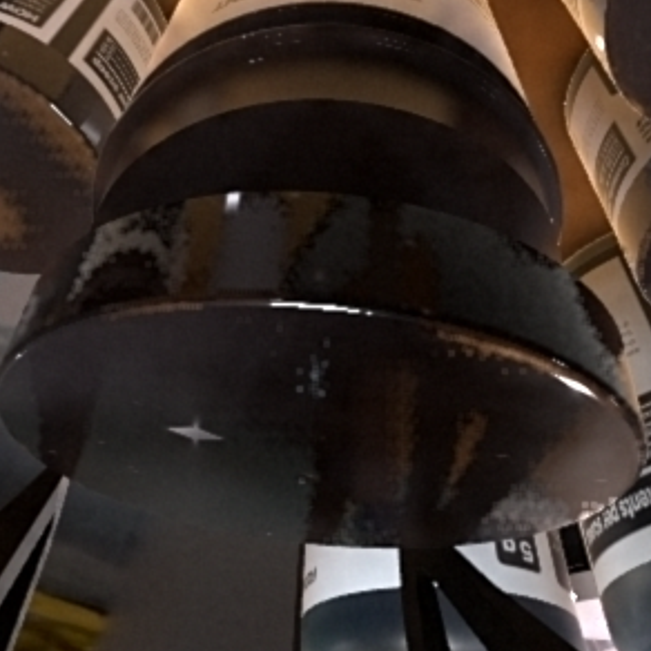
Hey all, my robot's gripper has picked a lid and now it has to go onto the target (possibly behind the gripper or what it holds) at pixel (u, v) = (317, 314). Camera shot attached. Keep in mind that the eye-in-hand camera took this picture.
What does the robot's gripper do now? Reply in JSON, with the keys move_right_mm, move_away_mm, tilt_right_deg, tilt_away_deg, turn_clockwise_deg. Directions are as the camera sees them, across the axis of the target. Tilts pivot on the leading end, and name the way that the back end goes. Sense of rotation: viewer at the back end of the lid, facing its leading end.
{"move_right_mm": -0.1, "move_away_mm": -0.3, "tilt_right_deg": 2, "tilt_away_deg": -8, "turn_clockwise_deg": 0}
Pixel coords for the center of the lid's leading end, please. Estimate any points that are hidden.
(313,393)
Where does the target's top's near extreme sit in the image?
(328,97)
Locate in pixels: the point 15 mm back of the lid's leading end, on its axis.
(307,457)
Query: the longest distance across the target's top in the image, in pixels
476 px
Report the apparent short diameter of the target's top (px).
330 px
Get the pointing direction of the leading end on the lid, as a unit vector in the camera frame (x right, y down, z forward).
[0.10, -0.83, 0.55]
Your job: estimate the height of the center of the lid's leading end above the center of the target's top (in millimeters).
23.7 mm
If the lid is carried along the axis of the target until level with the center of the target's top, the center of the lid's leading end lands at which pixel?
(317,315)
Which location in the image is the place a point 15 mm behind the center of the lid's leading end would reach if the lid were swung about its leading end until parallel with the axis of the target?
(310,453)
